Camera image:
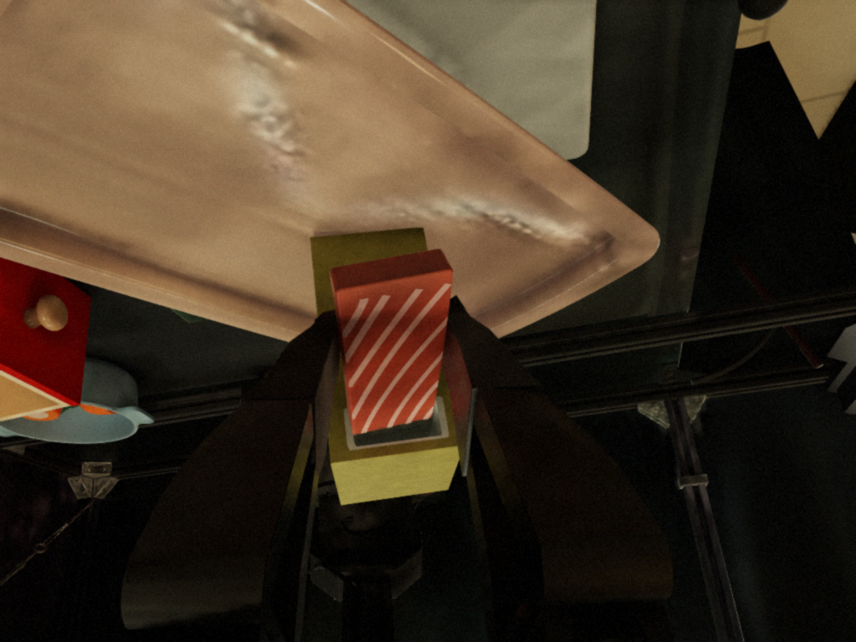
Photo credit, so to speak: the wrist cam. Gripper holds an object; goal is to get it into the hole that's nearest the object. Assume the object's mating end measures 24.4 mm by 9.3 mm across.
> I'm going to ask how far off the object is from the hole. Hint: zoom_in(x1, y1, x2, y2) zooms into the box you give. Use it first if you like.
zoom_in(280, 230, 540, 490)
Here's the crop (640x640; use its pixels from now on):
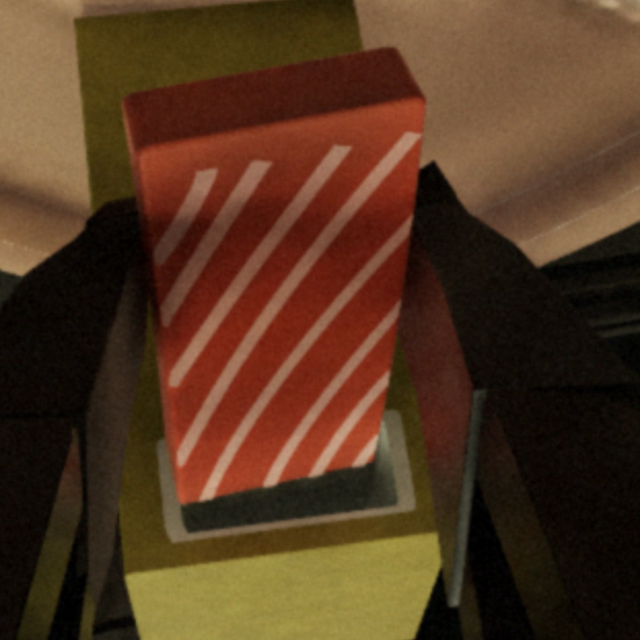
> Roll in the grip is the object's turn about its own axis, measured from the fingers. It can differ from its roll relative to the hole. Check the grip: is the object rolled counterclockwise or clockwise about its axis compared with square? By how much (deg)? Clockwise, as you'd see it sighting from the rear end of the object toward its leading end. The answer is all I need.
counterclockwise, 12.3°
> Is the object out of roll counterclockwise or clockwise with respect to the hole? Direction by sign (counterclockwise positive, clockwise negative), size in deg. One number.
5.5
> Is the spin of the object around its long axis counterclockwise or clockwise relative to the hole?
counterclockwise
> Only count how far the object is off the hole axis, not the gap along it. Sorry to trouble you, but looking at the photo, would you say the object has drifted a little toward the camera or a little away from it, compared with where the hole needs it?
away
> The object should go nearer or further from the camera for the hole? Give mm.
Nearer, 1.5 mm.
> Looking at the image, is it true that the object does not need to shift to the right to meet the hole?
No
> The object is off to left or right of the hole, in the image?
Left
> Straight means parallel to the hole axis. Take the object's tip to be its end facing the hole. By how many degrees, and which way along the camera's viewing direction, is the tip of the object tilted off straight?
2.2° toward the camera
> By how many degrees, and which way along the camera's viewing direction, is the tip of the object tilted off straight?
2.2° toward the camera
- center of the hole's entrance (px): (285, 474)
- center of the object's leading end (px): (270, 453)
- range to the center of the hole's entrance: 20.6 cm
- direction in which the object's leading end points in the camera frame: [-0.05, 0.50, 0.87]
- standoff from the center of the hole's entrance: 0.31 cm
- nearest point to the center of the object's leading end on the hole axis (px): (286, 466)
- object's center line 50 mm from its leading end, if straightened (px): (275, 276)
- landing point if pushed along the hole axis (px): (269, 462)
